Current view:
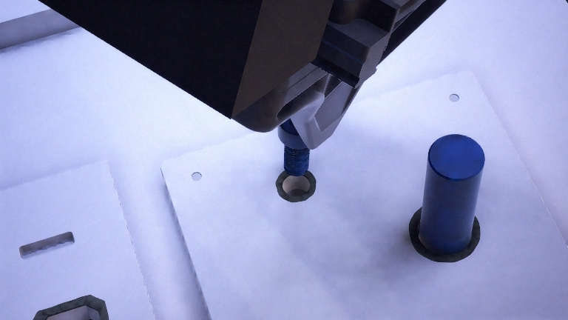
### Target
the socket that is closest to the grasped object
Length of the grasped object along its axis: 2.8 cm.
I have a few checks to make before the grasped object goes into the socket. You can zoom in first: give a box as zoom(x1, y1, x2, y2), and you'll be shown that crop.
zoom(250, 100, 350, 200)
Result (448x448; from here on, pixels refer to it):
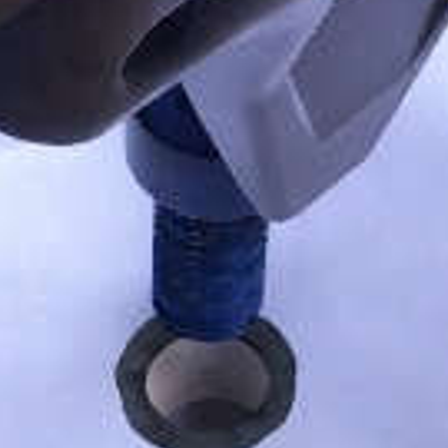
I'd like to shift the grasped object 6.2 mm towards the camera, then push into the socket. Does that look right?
Not yet. Swing the grasped object's top 3.3° left, pivoting on its leading end. Then make that move, and slide it straight in.
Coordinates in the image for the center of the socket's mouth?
[207, 378]
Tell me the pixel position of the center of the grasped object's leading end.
[207, 299]
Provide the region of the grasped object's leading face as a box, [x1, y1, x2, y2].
[151, 252, 262, 347]
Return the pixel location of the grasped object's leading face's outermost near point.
[210, 348]
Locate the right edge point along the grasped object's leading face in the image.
[263, 298]
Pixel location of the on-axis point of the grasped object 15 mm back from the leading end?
[212, 186]
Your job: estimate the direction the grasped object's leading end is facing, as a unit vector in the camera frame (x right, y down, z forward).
[-0.02, 0.53, 0.85]
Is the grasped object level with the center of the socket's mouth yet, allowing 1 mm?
Yes
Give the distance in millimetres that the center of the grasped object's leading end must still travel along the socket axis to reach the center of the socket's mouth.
0.7 mm
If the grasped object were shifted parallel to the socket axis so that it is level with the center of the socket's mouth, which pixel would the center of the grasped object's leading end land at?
[207, 305]
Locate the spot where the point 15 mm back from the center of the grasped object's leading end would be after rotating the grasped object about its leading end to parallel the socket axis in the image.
[200, 182]
